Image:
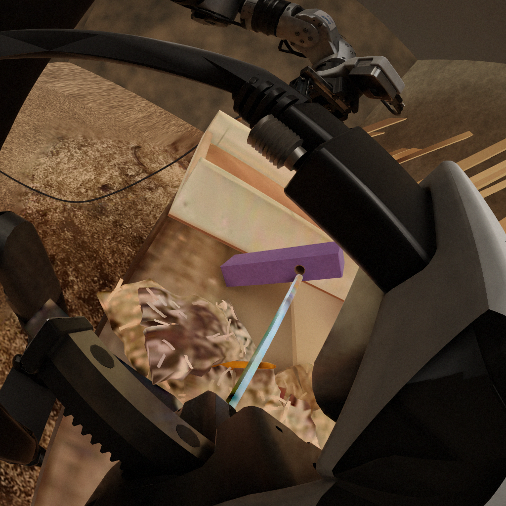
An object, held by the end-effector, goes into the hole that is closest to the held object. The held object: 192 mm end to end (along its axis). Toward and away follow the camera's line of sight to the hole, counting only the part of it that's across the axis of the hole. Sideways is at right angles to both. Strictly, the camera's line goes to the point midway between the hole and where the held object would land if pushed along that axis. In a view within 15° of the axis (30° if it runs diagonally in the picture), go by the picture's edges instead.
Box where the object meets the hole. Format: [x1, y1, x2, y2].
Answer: [250, 240, 350, 340]
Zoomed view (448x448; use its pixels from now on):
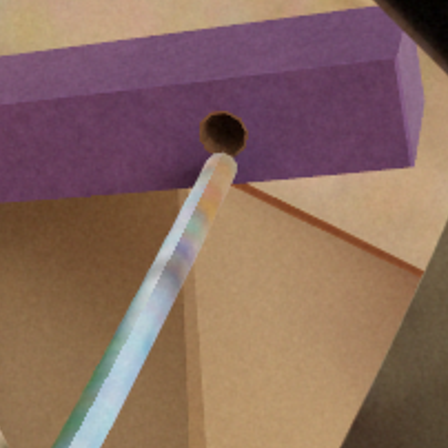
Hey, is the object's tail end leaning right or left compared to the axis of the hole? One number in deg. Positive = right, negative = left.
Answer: 0
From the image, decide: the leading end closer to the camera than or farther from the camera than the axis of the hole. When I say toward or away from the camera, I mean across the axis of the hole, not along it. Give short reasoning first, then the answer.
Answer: Leading end at (223, 163), hole at (223, 134)
Gap along the axis ≈ 1.9 mm
Pushed straight in, it lands at (225, 159)
Its miss has a component of 21.5 px farther from the camera
Scale that way ≈ 4.28 px/mm
Offset = 21.5 / 4.28 = 5.0 mm
So: Farther
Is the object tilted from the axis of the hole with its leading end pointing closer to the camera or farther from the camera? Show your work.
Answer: If it were straight, the object would be seen about 28° from end-on
It's seen about 27° from end-on
Its tail end leans 28 - 27 = 1° closer to the camera, so its leading end points farther from the camera
So: Farther
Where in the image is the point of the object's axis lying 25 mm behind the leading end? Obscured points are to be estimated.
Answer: (196, 217)
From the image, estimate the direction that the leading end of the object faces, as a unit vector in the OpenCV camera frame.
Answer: [0.36, -0.32, 0.88]
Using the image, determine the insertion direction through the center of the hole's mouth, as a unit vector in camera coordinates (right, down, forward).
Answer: [0.37, -0.34, 0.86]
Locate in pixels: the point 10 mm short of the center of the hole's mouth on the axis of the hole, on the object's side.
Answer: (212, 154)
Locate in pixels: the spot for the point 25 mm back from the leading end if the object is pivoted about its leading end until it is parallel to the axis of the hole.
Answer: (194, 219)
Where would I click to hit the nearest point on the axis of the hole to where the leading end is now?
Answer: (221, 138)
